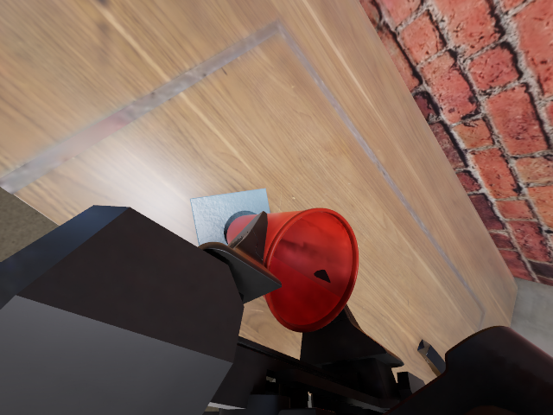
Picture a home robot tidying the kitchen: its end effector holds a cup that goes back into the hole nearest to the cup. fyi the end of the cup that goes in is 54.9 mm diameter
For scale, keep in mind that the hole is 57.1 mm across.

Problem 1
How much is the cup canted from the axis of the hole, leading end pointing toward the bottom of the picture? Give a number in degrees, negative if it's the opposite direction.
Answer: -4
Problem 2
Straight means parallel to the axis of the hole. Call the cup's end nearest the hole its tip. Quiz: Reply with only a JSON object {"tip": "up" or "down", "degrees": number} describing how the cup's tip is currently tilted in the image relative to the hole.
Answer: {"tip": "up", "degrees": 4}
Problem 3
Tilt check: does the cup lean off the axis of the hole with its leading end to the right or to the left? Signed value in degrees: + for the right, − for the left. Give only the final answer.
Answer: -6
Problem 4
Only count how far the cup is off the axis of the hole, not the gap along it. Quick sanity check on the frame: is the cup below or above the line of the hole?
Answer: Below
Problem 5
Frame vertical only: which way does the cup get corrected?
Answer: Toward the top
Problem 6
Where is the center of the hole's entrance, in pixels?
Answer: [245, 231]
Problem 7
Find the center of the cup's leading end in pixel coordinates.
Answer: [246, 234]
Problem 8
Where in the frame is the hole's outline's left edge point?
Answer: [223, 231]
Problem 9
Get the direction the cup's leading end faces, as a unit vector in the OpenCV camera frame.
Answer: [-0.49, -0.01, 0.87]
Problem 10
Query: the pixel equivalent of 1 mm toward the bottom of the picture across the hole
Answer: 0.7
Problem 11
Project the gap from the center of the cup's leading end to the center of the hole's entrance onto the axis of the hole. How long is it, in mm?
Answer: Can't tell exactly from nearly end-on: probably 0 to 15 mm. A look from the side would settle it.
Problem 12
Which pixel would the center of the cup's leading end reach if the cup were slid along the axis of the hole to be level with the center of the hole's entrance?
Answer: [244, 233]
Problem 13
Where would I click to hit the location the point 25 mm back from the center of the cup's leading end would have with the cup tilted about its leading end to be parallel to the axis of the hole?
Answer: [251, 236]
